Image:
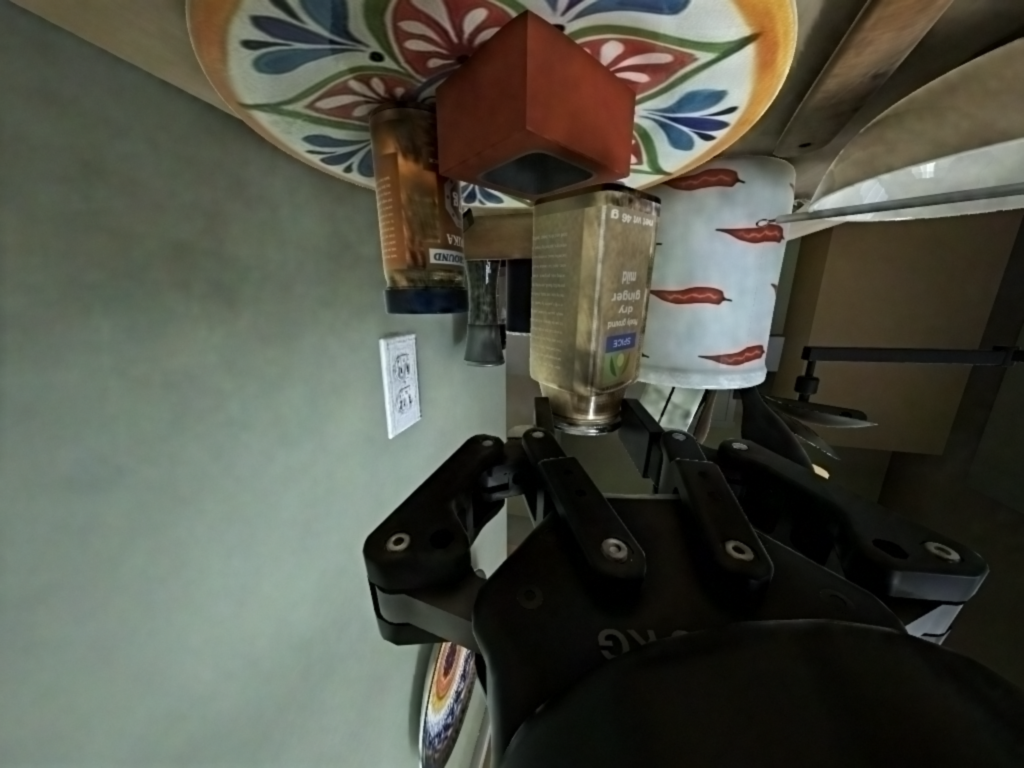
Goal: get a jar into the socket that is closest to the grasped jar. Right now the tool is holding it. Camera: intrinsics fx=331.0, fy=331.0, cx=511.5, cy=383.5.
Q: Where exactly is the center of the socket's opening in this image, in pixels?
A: (536, 177)

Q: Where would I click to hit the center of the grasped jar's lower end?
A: (596, 198)

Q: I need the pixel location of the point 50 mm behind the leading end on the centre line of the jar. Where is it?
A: (587, 314)

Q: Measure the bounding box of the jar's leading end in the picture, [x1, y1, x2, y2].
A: [527, 178, 667, 212]

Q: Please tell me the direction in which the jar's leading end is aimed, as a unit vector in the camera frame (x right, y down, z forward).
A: [0.01, -0.95, -0.30]

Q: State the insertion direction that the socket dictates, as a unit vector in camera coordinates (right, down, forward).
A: [0.00, -0.97, -0.24]

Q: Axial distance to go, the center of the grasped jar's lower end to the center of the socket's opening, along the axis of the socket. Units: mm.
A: 19 mm

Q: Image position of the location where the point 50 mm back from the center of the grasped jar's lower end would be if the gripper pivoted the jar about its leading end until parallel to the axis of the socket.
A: (589, 315)

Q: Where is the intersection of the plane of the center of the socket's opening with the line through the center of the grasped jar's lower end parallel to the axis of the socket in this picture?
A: (599, 149)

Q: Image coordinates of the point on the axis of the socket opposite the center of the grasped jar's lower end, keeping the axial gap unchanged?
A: (535, 217)

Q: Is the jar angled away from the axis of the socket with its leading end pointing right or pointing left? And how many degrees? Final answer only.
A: Right, 0.9°

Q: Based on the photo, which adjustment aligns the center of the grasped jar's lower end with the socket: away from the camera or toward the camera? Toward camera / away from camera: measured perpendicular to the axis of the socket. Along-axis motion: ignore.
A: Away

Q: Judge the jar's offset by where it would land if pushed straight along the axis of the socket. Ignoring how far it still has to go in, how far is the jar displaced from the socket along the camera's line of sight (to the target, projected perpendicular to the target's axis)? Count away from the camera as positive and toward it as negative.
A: -29 mm

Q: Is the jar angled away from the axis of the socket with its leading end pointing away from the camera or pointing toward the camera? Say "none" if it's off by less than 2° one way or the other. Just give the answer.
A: Toward

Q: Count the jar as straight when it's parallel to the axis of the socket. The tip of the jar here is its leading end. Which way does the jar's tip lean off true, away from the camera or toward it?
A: Toward

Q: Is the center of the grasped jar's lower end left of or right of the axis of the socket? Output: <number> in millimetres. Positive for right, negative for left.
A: 29

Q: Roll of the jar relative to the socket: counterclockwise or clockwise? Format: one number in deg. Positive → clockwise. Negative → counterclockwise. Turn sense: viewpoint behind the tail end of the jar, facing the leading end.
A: -1.0
